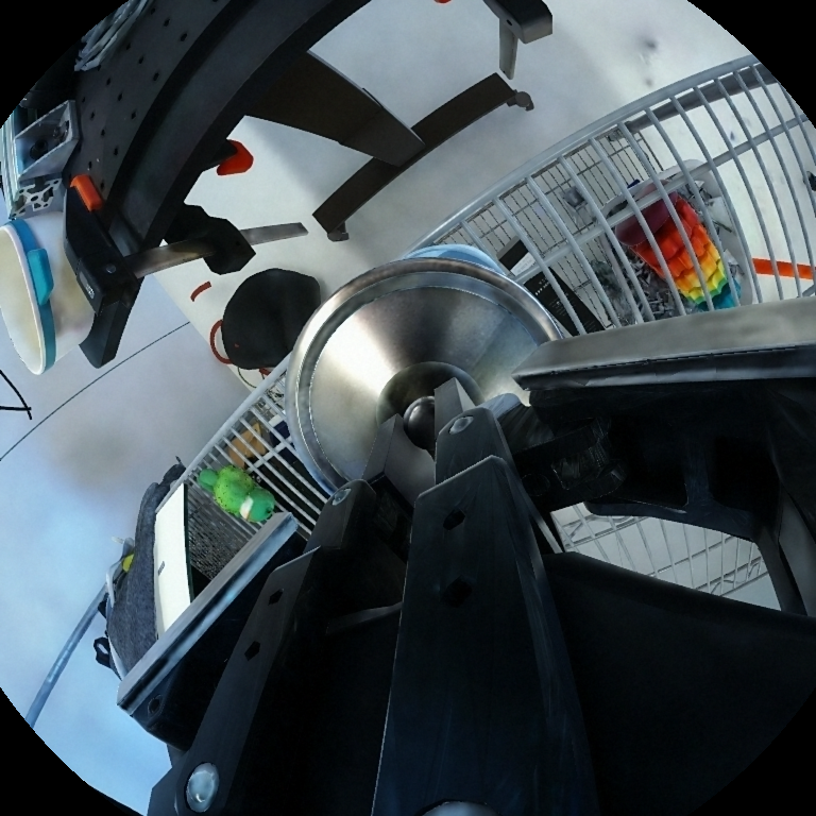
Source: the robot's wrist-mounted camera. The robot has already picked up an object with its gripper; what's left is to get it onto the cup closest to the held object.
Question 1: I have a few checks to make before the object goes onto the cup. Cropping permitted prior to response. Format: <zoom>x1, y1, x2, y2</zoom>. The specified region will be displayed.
<zoom>210, 150, 620, 560</zoom>
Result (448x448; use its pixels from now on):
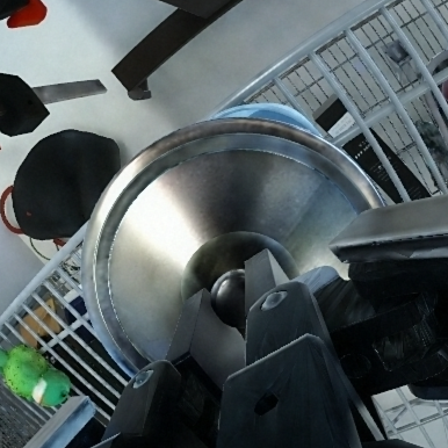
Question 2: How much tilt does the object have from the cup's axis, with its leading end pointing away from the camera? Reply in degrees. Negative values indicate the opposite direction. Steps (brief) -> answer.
Leading end at [241, 285]
10 mm back along its center line: [241, 298]
If it were straight, that would be at [235, 304]
The difference has a component of 7.1 px toward the camera
At about 2.86 px/mm, that's 7.1 / 2.86 = 2.5 mm
Its back end leans asin(2.5 / 10) = 14° that way, so its leading end points away from the camera
=> 14
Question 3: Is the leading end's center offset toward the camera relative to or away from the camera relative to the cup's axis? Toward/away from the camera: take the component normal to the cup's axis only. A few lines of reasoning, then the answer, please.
Leading end at [241, 285], cup at [256, 186]
Gap along the axis ≈ 13.3 mm
Pushed straight on, it lands at [247, 263]
Its miss has a component of 76.0 px away from the camera
Scale that way ≈ 2.86 px/mm
Offset = 76.0 / 2.86 = 26.6 mm
=> away
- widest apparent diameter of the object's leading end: 272 px
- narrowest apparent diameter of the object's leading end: 253 px
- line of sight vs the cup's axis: 19 degrees
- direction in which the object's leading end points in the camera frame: [0.04, -0.35, 0.93]
